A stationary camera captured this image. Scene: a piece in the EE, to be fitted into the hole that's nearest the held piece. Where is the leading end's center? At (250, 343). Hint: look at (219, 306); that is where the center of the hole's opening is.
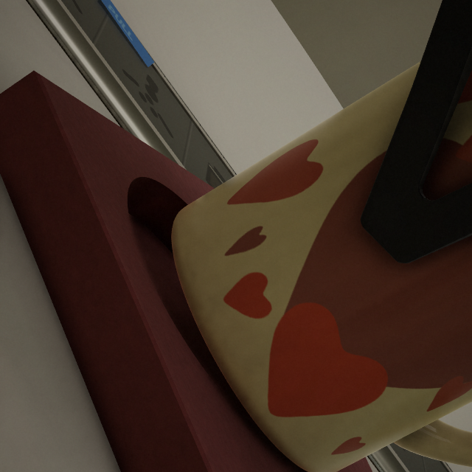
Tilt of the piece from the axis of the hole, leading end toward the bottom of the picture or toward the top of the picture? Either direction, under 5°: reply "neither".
neither

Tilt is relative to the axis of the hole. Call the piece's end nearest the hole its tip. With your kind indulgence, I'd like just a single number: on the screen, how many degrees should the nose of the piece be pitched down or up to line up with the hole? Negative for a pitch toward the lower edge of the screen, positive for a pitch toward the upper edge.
-1.6°

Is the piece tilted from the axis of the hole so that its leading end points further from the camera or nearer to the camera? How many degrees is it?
0.8° nearer

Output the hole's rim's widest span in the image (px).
307

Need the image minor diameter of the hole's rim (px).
85

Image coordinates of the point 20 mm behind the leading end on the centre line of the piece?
(314, 307)

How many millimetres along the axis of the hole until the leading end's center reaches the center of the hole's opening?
1.9 mm

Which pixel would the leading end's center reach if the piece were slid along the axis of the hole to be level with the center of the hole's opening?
(244, 347)

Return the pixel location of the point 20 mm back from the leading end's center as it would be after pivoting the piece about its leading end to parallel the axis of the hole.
(313, 305)

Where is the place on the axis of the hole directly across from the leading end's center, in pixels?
(225, 303)

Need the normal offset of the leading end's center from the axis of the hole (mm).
12.7
